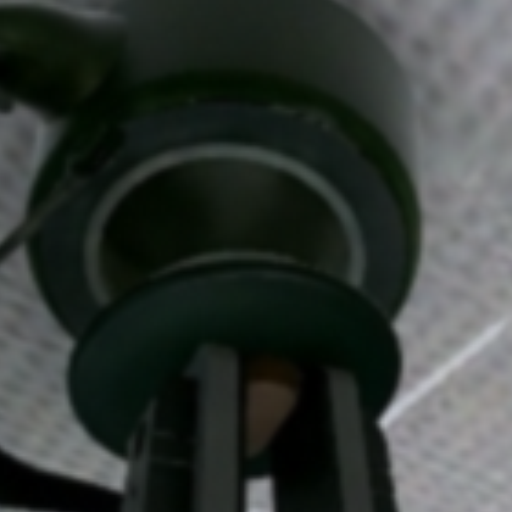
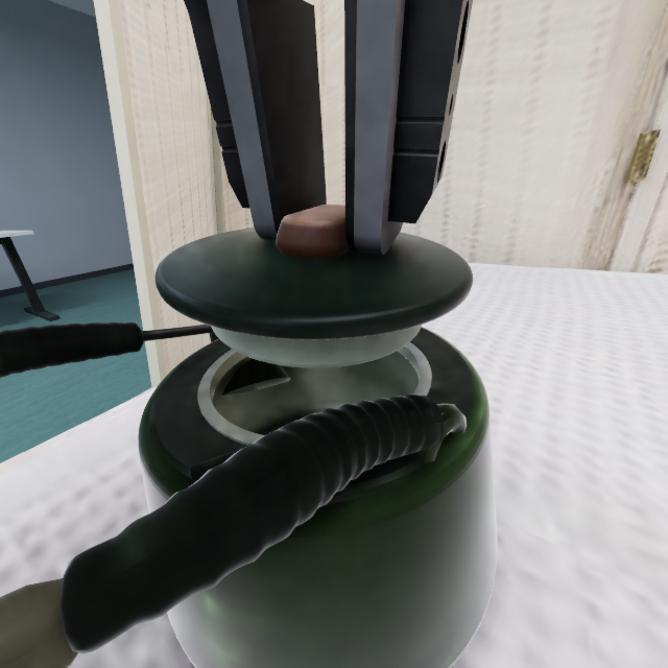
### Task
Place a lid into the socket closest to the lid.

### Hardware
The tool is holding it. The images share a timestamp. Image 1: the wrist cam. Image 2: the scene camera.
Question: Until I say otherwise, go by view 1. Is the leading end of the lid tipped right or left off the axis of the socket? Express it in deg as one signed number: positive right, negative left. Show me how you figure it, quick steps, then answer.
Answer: Leading end at (234, 337)
10 mm back along its center line: (237, 377)
If it were straight, that would be at (232, 373)
The difference has a component of 4.7 px right
At about 5.36 px/mm, that's 4.7 / 5.36 = 0.9 mm
Its rear end leans asin(0.9 / 10) = 5° that way, so its leading end points left
Final answer: -5
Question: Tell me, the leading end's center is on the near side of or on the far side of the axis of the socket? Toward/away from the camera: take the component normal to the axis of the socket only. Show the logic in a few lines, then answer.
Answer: View 1: leading end at (234, 337), socket at (225, 268)
View 2: leading end at (318, 309), socket at (315, 364)
Let g be the gap along the axis, d the offset away from view 1's camera, and s the offset to the right in view 1
s ≈ 2.7 mm
In view 1 it looks 13.3 mm out along the axis: 0.6 g + 0.8 d - 0.01 s = 13.3
In view 2 it looks 12.7 mm out along the axis: 0.87 g - 0.49 d - 0.09 s = 12.7
Solving: g = 17.1 mm, d = 3.9 mm
Final answer: far side
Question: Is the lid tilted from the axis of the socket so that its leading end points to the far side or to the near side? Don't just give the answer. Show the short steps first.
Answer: If it were straight, the lid would be seen about 42° from end-on
It's seen about 48° from end-on
Its rear end leans 48 - 42 = 6° to the far side, so its leading end points to the near side
Final answer: near side
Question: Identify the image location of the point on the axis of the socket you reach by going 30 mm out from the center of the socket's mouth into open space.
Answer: (218, 369)
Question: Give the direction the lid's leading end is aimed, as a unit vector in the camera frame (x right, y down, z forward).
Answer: [-0.10, -0.64, 0.76]
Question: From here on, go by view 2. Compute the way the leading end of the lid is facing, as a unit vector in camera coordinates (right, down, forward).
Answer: [-0.02, 0.86, 0.51]
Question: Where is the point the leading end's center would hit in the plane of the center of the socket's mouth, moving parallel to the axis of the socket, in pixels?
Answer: (323, 372)
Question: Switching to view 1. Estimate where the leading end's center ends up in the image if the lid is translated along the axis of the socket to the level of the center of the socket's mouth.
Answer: (236, 283)
